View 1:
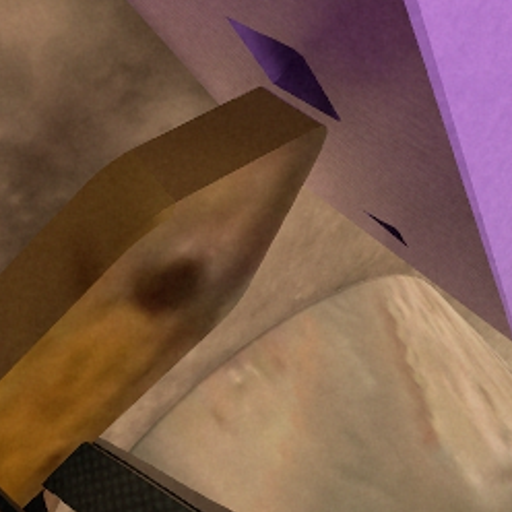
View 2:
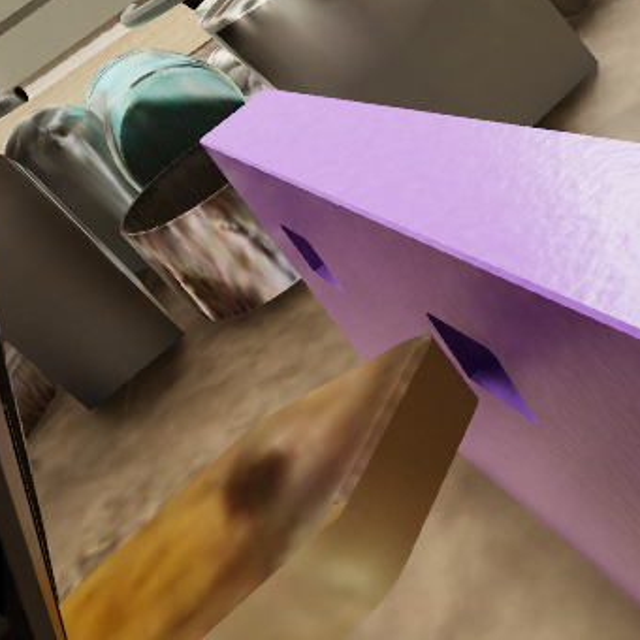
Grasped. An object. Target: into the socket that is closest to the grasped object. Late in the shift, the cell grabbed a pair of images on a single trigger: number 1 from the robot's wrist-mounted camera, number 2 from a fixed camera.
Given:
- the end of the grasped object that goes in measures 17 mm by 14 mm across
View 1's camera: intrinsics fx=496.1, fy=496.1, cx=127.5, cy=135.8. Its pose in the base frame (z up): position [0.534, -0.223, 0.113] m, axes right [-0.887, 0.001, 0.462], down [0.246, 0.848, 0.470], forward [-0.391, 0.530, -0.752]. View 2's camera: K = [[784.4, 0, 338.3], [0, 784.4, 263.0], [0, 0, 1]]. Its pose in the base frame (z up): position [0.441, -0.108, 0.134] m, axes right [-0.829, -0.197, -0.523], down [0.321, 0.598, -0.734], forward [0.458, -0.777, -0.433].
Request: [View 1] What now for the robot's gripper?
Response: Shift the object 5 mm left and 2 mm away from the camera. Then push it straight in.
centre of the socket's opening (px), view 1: (284, 70)
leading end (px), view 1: (296, 107)
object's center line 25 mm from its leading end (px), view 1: (177, 229)
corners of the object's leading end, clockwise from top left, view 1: (261, 81), (326, 122), (335, 136), (271, 94)
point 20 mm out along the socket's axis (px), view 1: (194, 168)
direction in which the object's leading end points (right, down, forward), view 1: [0.68, -0.73, -0.08]
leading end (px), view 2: (453, 363)
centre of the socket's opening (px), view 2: (479, 366)
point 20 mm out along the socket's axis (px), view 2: (376, 459)
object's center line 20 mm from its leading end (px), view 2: (348, 463)
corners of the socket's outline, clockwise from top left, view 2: (422, 309), (492, 351), (541, 428), (469, 378)
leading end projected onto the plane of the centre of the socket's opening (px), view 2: (471, 347)
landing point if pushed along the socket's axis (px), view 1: (312, 89)

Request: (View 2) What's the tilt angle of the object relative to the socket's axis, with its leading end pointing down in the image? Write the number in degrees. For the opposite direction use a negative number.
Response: -2
